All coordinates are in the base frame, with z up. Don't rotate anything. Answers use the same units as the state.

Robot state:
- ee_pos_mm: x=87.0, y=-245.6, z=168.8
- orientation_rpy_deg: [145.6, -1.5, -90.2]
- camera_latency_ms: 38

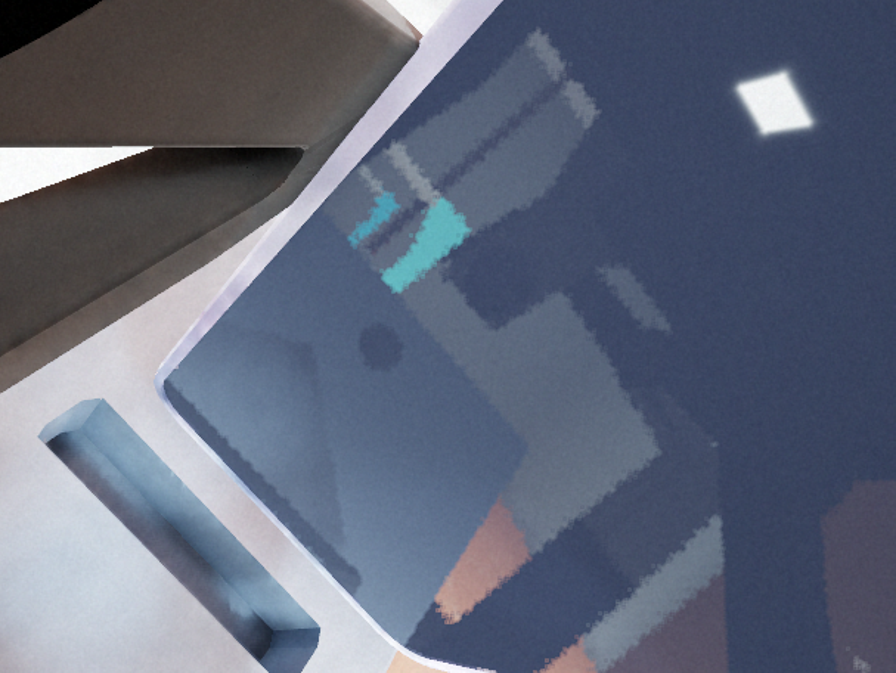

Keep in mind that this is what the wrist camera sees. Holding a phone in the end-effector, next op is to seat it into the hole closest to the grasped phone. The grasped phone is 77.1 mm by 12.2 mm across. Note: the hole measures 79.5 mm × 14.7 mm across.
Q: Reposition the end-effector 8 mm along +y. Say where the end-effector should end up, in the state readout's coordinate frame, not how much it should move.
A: x=87.0, y=-237.6, z=168.8
